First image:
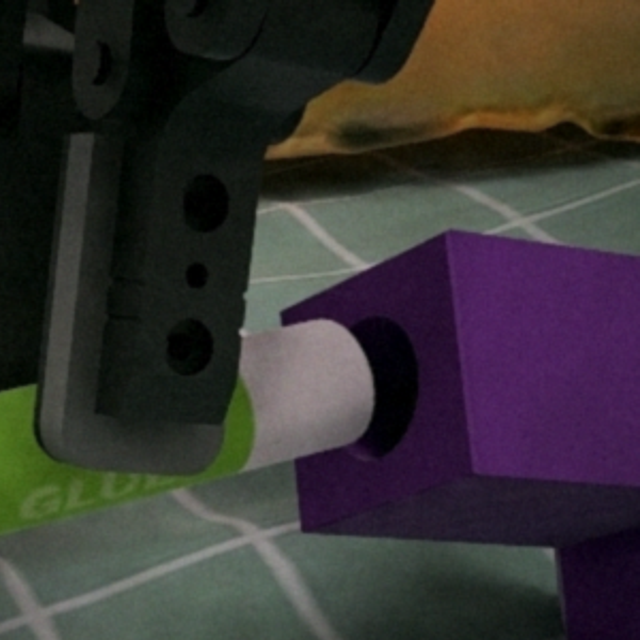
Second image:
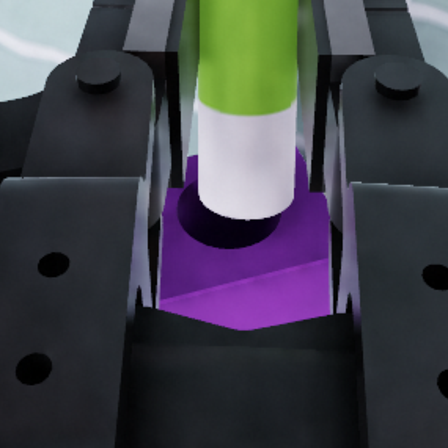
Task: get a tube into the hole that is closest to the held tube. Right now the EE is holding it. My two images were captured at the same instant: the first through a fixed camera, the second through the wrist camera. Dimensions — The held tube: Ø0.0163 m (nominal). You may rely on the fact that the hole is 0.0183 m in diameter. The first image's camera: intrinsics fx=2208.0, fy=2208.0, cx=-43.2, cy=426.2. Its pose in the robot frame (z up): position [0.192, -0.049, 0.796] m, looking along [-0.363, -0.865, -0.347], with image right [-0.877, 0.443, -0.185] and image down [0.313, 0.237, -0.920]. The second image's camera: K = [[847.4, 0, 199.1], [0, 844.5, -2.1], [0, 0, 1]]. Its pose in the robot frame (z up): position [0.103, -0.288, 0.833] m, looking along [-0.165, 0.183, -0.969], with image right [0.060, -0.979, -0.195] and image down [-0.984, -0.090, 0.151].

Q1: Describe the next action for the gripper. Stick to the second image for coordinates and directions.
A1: Tilt the tube's back end 15.9 degrees toward the viewer, pivoting on its leading end. Move the tube 3 mm to the left. Then guide it straight in.
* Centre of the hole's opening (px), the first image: (371, 387)
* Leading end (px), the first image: (336, 380)
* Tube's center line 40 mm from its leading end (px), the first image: (69, 446)
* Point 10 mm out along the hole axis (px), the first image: (307, 381)
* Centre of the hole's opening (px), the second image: (229, 208)
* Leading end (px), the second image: (246, 196)
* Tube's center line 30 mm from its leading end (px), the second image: (247, 32)
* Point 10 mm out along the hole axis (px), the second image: (228, 166)
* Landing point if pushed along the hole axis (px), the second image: (246, 210)
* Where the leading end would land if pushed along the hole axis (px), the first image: (357, 382)

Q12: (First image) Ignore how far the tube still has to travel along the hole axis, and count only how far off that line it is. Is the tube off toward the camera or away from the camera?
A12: away from the camera

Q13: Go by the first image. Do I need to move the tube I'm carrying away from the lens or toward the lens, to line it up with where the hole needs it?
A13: I need to move it toward the lens.
